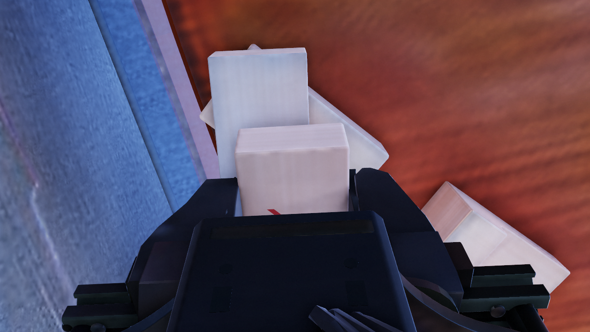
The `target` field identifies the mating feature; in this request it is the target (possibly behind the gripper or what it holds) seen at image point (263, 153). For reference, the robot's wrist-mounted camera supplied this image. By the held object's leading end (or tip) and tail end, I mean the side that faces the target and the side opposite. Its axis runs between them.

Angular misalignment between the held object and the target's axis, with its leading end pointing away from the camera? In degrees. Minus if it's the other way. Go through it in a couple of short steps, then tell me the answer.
If it were straight, the held object would be seen about 25° from end-on
It's seen about 36° from end-on
Its tail end leans 36 - 25 = 11° farther from the camera, so its leading end points closer to the camera
Answer: -11
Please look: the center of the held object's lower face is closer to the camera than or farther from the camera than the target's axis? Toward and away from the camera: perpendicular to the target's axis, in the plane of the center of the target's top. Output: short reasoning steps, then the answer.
Leading end at (296, 212), target at (263, 153)
Gap along the axis ≈ 8.1 mm
Pushed straight on, it lands at (295, 202)
Its miss has a component of 48.6 px farther from the camera
Scale that way ≈ 2.92 px/mm
Offset = 48.6 / 2.92 = 16.6 mm
Answer: farther
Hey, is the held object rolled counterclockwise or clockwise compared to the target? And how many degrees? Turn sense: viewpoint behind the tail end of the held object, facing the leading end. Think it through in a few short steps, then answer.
Across its leading end, its midline runs from (249, 215) to (343, 210)
Matched to the target, that would run from (248, 215) to (343, 210)
So it's rolled about 1° counterclockwise
Answer: counterclockwise, 1°
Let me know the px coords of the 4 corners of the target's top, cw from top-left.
(206, 56), (307, 51), (314, 237), (225, 242)
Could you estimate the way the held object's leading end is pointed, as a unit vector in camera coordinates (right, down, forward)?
[-0.02, -0.51, 0.86]
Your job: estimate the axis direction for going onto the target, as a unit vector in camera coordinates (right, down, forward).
[-0.02, -0.33, 0.94]
